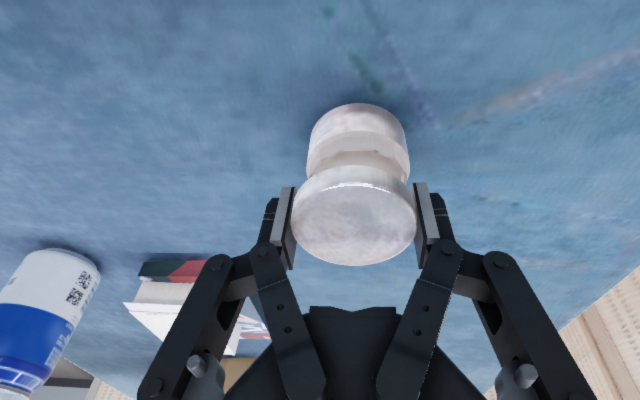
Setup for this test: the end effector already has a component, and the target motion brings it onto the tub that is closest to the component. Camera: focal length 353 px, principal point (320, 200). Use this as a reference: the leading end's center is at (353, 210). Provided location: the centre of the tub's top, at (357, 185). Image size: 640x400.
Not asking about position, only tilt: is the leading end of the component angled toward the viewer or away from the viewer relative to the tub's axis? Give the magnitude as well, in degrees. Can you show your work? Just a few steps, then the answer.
If it were straight, the component would be seen about 50° from end-on
It's seen about 46° from end-on
Its tail end leans 50 - 46 = 4° toward the viewer, so its leading end points away from the viewer
So: 4° away
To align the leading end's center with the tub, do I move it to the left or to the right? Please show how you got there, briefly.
Leading end at (353, 210), tub at (357, 185)
Gap along the axis ≈ 20.0 mm
Pushed straight on, it lands at (353, 181)
Its miss has a component of 4.6 px to the left
Scale that way ≈ 1.91 px/mm
Offset = 4.6 / 1.91 = 2.4 mm
So: right
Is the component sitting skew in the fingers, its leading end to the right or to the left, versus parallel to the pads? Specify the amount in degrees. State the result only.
0°
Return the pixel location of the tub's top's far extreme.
(357, 216)
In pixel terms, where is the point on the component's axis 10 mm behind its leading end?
(353, 226)
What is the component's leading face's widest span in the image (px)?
121
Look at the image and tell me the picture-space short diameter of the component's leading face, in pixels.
83
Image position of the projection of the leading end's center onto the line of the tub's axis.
(358, 214)
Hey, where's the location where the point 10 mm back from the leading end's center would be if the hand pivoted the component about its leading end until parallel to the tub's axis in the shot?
(353, 226)
